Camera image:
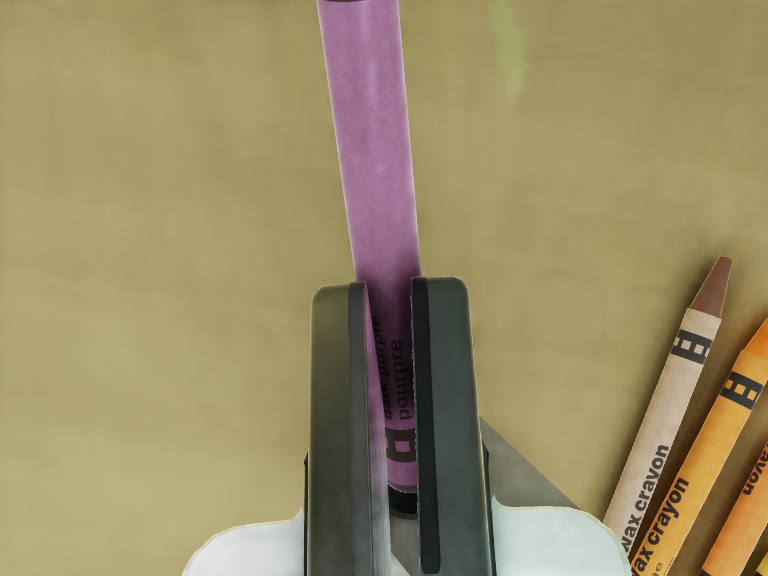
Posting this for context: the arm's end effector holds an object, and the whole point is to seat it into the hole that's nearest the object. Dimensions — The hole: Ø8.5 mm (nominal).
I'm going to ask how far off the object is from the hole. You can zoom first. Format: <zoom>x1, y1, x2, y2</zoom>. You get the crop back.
<zoom>290, 286, 580, 576</zoom>
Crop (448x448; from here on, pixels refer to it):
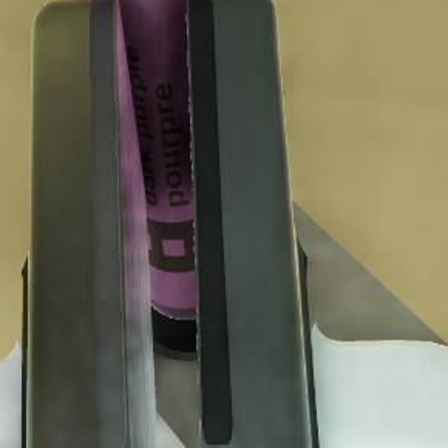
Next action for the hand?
It's lined up and straight, so slide it straight in.
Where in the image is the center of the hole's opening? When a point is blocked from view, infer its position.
(190, 314)
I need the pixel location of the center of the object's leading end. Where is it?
(186, 291)
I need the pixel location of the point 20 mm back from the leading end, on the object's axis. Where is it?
(168, 125)
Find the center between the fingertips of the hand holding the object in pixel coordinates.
(159, 54)
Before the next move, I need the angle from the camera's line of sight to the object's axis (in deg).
42
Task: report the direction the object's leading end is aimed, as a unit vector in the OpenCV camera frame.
[0.10, 0.81, 0.58]
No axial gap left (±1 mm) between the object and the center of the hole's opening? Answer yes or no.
no
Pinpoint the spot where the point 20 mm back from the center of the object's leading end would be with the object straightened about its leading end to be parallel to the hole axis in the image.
(171, 128)
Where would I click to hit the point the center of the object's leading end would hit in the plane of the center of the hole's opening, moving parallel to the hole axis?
(188, 311)
